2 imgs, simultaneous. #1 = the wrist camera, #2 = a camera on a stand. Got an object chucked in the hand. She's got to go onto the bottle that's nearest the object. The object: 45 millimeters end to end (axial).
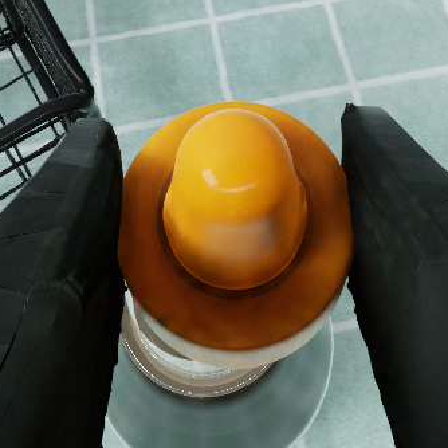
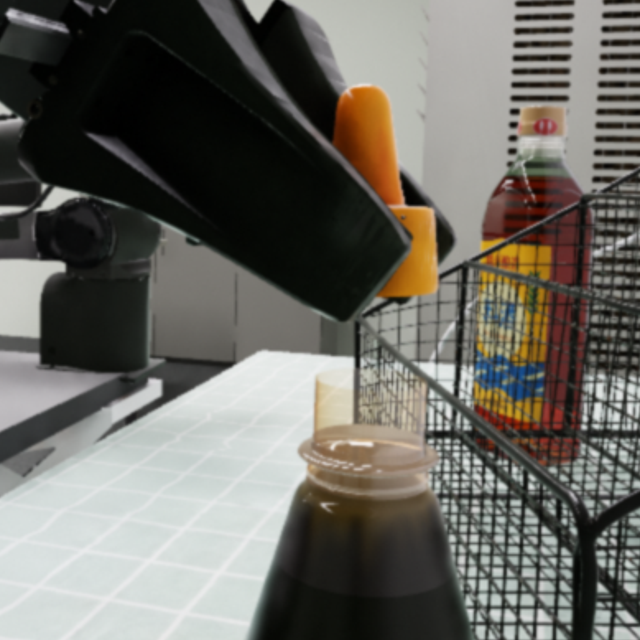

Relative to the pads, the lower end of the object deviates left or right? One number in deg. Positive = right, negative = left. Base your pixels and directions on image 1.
1

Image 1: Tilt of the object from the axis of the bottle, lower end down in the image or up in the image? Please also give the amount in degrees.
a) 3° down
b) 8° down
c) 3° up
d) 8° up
c

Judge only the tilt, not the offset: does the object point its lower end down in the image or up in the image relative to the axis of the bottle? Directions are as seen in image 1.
up

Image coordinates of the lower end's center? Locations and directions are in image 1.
(235, 243)

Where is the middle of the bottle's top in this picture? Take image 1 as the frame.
(204, 290)

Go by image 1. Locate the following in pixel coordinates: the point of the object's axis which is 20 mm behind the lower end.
(235, 211)

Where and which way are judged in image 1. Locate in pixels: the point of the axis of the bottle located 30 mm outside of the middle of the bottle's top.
(198, 250)

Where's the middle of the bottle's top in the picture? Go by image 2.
(368, 438)

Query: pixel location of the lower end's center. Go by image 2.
(365, 291)

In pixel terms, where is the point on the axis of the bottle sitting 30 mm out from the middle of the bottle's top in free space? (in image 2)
(373, 308)

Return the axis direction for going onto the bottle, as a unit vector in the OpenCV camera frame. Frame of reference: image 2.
[-0.03, 1.00, 0.10]

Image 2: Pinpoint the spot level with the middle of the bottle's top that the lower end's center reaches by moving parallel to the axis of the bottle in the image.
(359, 444)

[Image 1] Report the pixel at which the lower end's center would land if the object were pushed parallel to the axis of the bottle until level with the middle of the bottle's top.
(235, 291)

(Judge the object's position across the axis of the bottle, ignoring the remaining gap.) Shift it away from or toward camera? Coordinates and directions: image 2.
Away

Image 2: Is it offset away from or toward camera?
Toward

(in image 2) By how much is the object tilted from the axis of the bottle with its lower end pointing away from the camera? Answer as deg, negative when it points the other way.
-1

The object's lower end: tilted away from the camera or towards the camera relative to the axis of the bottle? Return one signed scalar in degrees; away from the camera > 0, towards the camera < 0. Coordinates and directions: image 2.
-1
